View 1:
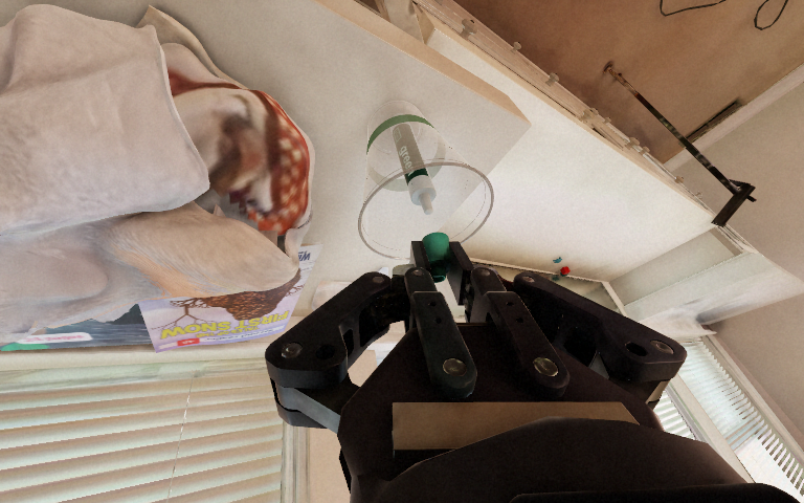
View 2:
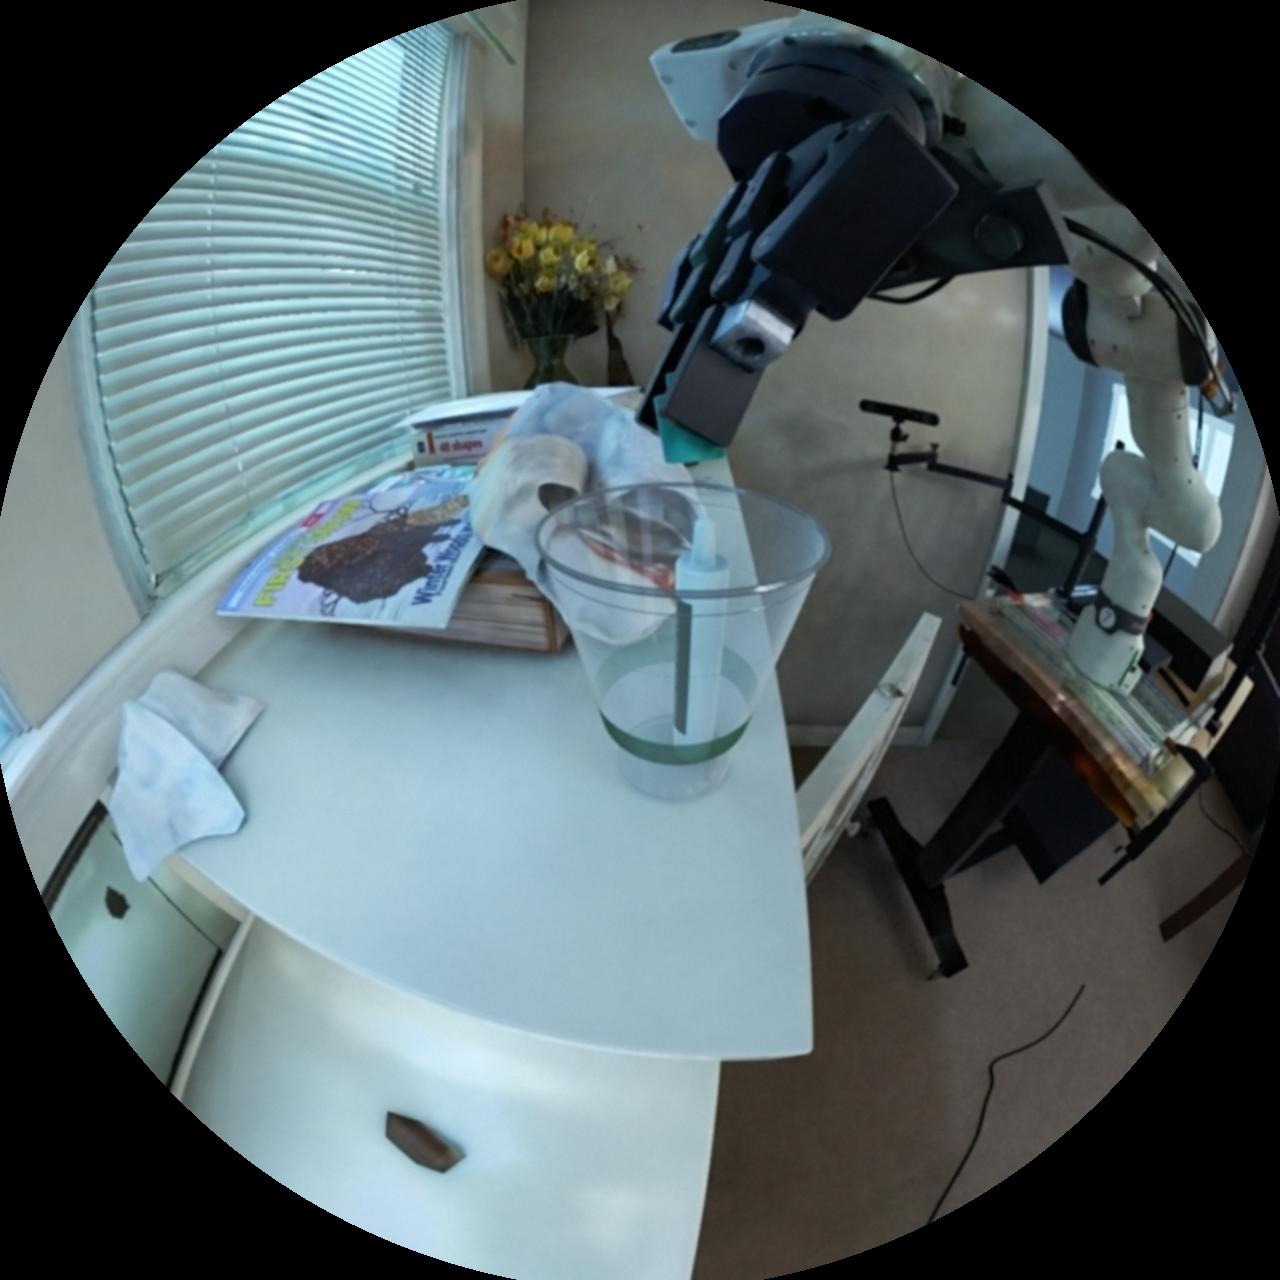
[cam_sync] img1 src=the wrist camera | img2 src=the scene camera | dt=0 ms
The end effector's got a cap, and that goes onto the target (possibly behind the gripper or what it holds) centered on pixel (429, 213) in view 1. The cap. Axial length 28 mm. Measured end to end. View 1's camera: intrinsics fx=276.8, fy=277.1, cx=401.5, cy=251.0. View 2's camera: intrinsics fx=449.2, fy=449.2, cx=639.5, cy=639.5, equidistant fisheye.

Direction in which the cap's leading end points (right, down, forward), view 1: [0.02, -0.85, 0.53]
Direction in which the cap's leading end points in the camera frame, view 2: [0.14, 0.90, 0.41]
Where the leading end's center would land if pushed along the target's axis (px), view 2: [693, 518]
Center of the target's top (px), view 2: [704, 518]
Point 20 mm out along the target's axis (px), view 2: [707, 457]
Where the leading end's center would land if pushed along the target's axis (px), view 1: [427, 217]
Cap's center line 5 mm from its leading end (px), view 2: [693, 444]
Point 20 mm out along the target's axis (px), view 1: [437, 237]
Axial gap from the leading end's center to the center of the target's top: 0.0191 m
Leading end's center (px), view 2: [695, 460]
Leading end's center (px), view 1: [434, 239]
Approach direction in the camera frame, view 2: [0.02, 0.81, 0.58]
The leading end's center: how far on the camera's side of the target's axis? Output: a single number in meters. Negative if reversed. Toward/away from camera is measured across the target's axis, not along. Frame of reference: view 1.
-0.0030
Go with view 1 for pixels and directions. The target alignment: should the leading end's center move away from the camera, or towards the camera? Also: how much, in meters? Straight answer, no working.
0.0030 m towards
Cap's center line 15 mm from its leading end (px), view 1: [436, 260]
